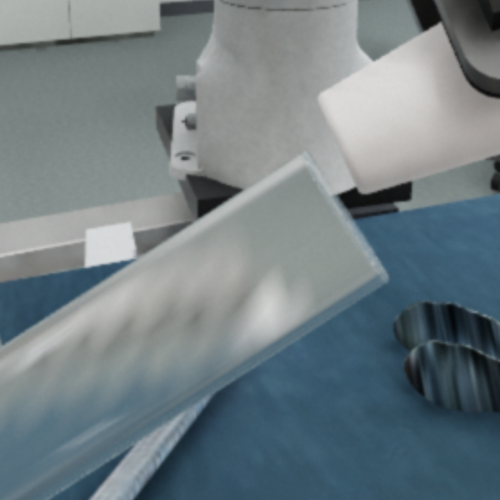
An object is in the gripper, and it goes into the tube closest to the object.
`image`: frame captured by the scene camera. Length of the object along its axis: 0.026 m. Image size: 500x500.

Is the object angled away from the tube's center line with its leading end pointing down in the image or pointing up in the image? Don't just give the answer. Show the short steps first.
Leading end at (338, 145)
10 mm back along its center line: (404, 116)
If it were straight, that would be at (398, 106)
The difference has a component of 11.5 px down in the image
At about 7.32 px/mm, that's 11.5 / 7.32 = 1.6 mm
Its rear end leans asin(1.6 / 10) = 9° that way, so its leading end points up in the image
Answer: up
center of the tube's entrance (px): (347, 213)
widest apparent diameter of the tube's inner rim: 136 px
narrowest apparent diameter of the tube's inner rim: 3 px
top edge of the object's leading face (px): (315, 95)
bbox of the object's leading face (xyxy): [315, 95, 361, 197]
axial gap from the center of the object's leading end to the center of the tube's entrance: 4.0 mm
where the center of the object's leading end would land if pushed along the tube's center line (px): (313, 161)
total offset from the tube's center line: 8.9 mm
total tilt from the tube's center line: 9°
